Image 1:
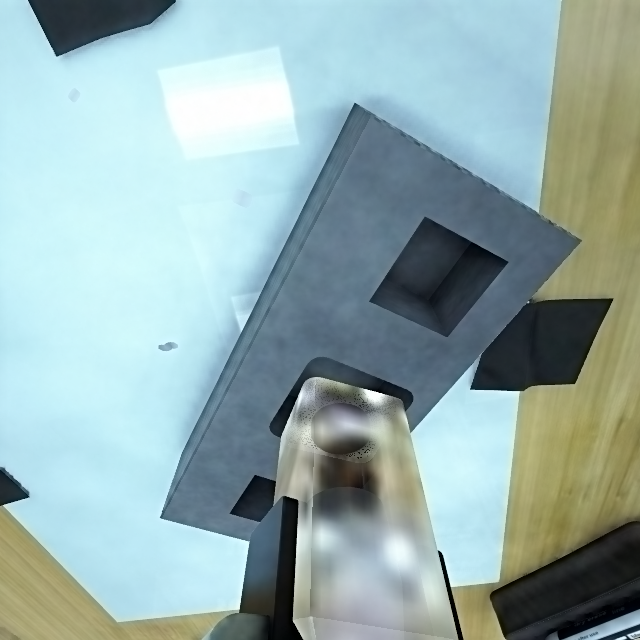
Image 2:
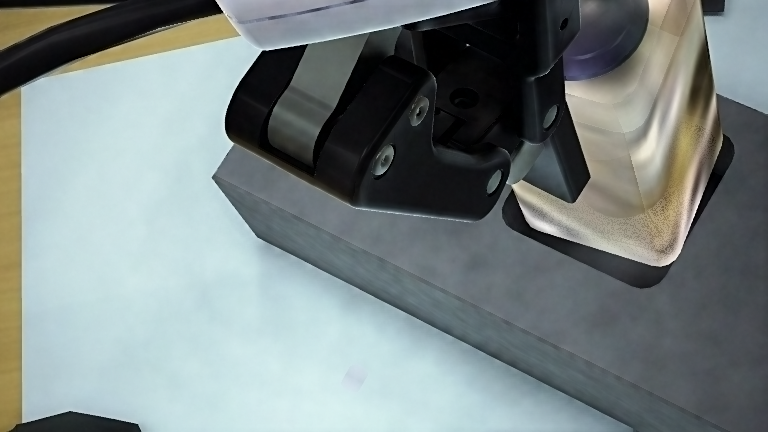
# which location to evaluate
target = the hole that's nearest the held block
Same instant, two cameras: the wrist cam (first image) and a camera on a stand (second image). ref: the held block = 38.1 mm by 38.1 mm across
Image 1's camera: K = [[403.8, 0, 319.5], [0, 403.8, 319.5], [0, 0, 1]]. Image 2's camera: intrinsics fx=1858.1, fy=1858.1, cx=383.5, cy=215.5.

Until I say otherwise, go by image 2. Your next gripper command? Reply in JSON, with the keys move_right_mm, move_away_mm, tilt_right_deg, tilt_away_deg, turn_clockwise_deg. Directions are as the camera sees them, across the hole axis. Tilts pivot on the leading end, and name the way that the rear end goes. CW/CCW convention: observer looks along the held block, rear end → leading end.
{"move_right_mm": -1.8, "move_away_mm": 0.5, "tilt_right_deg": -1, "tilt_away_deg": 2, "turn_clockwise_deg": 8}
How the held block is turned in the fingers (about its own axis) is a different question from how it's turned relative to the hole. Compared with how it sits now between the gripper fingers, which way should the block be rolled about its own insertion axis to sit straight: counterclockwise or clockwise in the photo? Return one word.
clockwise
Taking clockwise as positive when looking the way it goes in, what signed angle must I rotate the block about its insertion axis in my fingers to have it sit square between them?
10.6°
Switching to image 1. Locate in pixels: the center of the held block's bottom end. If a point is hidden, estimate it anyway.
[340, 421]
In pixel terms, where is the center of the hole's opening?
[339, 414]
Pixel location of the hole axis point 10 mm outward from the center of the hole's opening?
[341, 434]
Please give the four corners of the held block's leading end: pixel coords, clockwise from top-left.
[307, 371], [408, 398], [367, 463], [277, 442]
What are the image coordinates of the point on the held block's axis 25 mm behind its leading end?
[342, 479]
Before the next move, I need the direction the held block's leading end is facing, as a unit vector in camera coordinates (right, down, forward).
[0.01, -0.54, 0.84]
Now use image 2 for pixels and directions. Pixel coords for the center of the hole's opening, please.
[617, 181]
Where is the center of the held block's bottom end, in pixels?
[623, 177]
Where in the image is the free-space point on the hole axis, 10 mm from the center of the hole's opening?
[611, 163]
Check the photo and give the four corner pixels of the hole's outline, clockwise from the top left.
[582, 73], [743, 141], [653, 296], [492, 220]
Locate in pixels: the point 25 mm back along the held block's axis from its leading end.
[610, 131]
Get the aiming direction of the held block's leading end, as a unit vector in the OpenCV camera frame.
[0.23, 0.39, 0.89]
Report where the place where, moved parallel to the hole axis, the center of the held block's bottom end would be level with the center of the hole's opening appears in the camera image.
[624, 181]
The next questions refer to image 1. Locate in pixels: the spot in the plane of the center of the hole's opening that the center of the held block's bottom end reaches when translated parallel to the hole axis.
[339, 417]
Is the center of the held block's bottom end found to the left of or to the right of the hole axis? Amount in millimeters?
0.1 mm left
